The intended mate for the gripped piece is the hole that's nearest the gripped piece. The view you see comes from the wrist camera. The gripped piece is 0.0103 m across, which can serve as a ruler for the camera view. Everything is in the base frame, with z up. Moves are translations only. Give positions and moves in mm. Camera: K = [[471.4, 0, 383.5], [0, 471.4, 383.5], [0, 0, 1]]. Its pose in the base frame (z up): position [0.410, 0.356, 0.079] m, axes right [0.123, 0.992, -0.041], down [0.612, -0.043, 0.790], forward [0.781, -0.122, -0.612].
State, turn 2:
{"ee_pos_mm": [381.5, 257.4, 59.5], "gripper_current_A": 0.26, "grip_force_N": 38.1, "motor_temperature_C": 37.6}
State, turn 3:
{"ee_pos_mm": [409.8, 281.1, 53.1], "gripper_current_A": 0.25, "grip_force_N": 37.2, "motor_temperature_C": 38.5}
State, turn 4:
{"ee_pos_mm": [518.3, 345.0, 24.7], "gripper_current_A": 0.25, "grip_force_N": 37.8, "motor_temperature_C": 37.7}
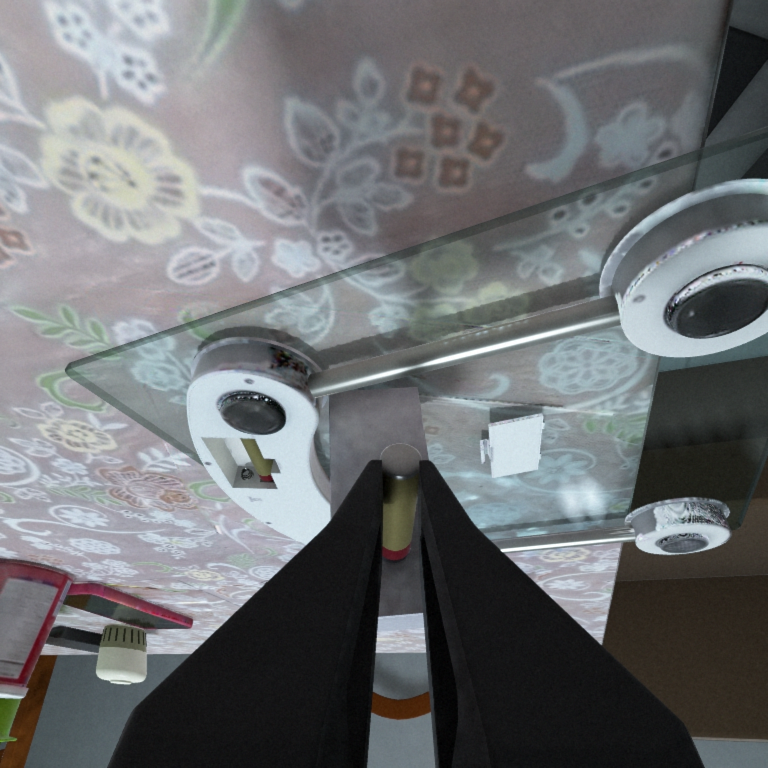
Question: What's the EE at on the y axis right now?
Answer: 345.0 mm

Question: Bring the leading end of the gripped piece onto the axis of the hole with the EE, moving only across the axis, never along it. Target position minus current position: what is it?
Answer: [0.0, -0.2, -2.3]
